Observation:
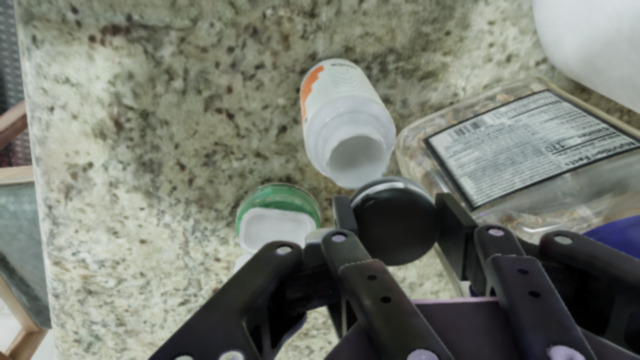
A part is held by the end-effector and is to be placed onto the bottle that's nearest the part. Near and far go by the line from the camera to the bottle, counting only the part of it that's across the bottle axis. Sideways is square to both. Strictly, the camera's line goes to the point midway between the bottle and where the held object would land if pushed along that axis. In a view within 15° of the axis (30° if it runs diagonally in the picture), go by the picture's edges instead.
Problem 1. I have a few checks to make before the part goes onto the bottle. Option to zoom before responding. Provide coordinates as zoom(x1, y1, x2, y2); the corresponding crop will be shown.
zoom(310, 110, 480, 280)
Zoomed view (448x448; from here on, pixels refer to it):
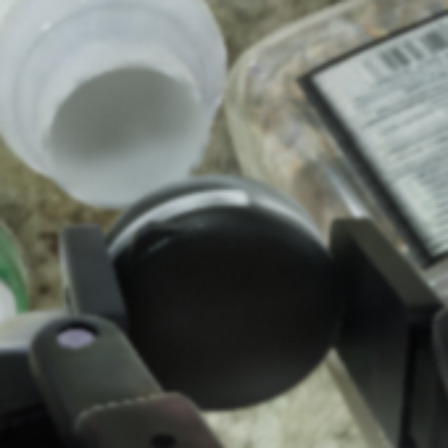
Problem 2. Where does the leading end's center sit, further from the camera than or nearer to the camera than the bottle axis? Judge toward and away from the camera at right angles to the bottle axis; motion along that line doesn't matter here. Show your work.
Leading end at (207, 273), bottle at (126, 138)
Gap along the axis ≈ 24.1 mm
Pushed straight on, it lands at (178, 198)
Its miss has a component of 73.8 px further from the camera
Scale that way ≈ 4.38 px/mm
Offset = 73.8 / 4.38 = 16.8 mm
Answer: further
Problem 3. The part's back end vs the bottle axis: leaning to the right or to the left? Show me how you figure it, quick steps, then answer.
Leading end at (207, 273)
10 mm back along its center line: (217, 308)
If it were straight, that would be at (222, 310)
The difference has a component of 3.7 px to the left
At about 6.11 px/mm, that's 3.7 / 6.11 = 0.6 mm
Its back end leans asin(0.6 / 10) = 3° that way, so its leading end points to the right
Answer: left
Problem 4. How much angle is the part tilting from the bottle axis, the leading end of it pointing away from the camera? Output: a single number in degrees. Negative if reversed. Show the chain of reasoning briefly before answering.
Leading end at (207, 273)
10 mm back along its center line: (217, 308)
If it were straight, that would be at (222, 310)
The difference has a component of 3.3 px nearer to the camera
At about 4.56 px/mm, that's 3.3 / 4.56 = 0.7 mm
Its back end leans asin(0.7 / 10) = 4° that way, so its leading end points further from the camera
Answer: 4
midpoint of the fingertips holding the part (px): (209, 276)
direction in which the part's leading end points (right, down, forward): [0.00, -0.49, 0.87]
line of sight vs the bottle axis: 31 degrees
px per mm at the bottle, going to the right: 5.4
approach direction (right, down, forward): [-0.08, -0.53, 0.84]
